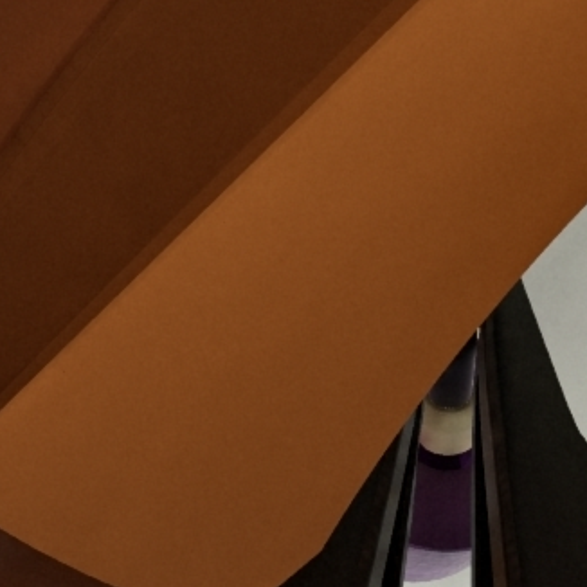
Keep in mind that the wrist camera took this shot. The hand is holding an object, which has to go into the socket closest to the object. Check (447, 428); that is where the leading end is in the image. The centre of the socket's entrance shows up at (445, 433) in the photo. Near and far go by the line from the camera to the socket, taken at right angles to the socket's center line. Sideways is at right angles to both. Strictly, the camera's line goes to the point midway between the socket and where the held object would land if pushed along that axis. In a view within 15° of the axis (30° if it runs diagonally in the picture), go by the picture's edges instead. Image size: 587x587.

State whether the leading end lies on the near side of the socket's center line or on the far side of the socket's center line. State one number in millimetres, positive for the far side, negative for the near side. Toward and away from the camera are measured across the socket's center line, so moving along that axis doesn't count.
0
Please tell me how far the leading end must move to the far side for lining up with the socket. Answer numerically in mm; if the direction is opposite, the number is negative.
0
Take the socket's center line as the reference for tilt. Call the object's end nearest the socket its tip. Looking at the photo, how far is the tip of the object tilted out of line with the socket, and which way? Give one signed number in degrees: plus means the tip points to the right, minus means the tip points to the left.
11°
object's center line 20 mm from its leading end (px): (450, 378)
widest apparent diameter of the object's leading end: 68 px
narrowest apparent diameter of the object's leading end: 57 px
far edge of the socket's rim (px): (463, 403)
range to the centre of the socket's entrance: 14.1 cm
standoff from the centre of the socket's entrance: 3 mm
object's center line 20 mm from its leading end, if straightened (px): (472, 387)
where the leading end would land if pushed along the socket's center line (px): (444, 434)
